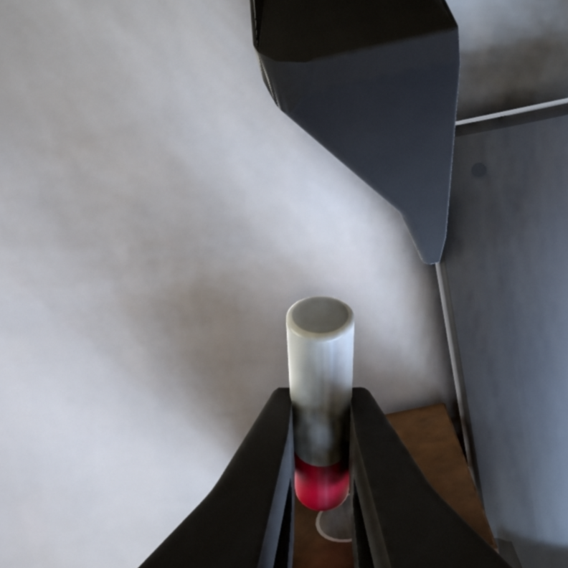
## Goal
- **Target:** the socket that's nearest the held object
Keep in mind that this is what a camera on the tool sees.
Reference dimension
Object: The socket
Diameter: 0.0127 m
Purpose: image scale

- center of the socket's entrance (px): (351, 515)
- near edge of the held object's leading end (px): (326, 515)
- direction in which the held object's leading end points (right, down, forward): [0.02, 0.82, 0.56]
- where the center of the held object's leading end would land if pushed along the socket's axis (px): (330, 519)
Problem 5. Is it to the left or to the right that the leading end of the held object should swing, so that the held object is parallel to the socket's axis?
right
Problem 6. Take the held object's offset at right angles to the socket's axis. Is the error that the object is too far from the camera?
Yes
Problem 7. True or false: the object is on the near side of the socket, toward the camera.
False
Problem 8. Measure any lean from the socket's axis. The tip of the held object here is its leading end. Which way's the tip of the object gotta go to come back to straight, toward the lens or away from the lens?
Toward
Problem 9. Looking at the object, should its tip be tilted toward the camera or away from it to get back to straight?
toward
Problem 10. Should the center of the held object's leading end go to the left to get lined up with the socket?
no
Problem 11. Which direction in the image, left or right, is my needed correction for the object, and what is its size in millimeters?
Right, 4 mm
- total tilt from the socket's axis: 24°
